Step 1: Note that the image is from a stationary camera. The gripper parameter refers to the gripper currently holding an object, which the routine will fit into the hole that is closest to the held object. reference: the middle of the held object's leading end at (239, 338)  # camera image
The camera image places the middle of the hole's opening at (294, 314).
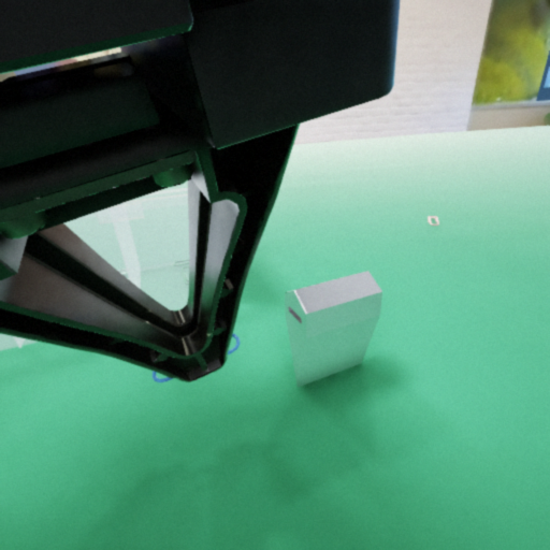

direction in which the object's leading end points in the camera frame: [0.90, -0.34, 0.27]
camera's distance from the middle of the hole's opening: 11.0 cm
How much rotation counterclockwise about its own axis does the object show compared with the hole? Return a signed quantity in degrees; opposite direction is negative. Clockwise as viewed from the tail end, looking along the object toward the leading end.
-12.4
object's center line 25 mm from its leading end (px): (162, 370)
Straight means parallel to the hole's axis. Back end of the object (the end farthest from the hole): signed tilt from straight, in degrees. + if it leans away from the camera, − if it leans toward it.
5.3°
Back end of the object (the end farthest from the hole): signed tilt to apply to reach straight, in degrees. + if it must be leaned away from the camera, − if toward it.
-5.3°
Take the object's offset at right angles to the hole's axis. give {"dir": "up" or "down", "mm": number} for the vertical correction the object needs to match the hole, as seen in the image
{"dir": "up", "mm": 2.3}
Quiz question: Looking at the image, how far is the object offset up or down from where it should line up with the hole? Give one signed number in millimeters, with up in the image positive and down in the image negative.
-2.3 mm
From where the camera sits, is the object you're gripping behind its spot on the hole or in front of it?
Behind
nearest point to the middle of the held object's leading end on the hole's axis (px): (239, 330)
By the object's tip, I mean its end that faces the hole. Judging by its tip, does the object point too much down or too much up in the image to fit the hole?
up
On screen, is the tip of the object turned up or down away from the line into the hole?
up
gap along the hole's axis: 19.5 mm
